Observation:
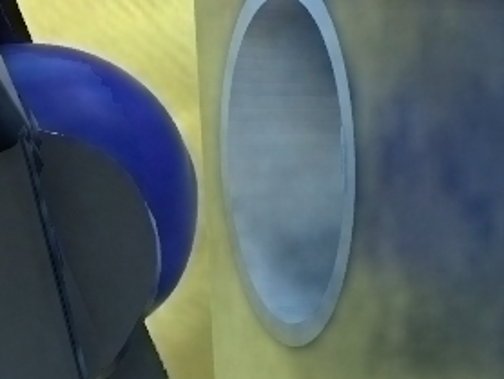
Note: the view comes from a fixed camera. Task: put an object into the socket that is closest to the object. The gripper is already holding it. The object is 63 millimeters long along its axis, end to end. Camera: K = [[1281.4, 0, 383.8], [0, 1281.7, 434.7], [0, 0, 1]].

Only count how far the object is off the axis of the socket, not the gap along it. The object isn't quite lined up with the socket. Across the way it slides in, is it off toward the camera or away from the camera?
away
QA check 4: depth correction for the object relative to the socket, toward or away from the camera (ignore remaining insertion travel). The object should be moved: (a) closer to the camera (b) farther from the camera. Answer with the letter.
a
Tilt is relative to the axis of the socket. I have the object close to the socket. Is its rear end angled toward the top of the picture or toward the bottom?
Bottom
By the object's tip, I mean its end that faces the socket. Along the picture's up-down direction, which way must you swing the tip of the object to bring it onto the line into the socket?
Downward
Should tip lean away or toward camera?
away
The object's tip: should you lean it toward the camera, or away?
away
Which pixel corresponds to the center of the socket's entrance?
(280, 162)
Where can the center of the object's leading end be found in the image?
(189, 154)
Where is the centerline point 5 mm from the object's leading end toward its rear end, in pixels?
(152, 166)
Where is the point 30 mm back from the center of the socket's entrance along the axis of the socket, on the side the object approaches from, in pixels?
(39, 163)
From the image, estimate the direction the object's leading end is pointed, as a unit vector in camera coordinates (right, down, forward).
[0.95, -0.30, 0.01]
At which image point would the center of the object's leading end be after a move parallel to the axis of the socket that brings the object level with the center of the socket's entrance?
(257, 154)
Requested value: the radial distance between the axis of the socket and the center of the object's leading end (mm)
7.9
